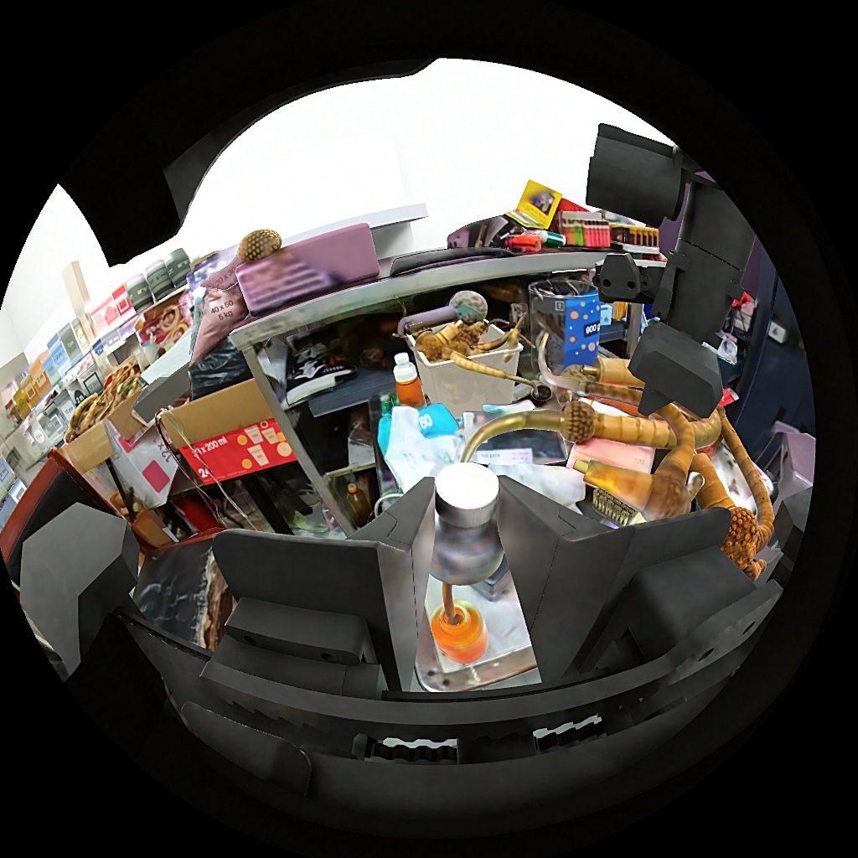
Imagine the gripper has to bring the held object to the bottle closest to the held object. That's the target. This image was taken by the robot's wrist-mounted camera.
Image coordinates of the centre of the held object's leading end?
[450, 614]

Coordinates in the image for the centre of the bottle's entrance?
[453, 615]

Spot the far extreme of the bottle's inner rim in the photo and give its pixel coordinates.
[450, 607]

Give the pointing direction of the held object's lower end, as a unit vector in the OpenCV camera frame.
[0.02, 0.81, 0.58]

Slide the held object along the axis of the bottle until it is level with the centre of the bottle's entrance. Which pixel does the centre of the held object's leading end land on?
[452, 619]

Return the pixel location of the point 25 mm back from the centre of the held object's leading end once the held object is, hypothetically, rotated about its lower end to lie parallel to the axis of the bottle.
[445, 602]

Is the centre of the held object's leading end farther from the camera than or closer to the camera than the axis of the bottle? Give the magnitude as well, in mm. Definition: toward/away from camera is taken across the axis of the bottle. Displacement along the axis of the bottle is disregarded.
3 mm closer

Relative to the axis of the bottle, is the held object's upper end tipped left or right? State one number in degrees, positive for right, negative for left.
9
